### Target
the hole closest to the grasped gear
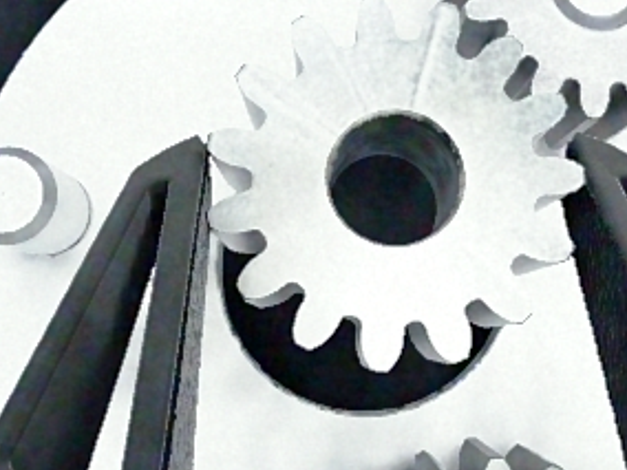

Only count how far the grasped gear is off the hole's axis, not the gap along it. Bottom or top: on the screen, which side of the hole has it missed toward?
top
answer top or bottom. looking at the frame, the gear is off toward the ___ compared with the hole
top
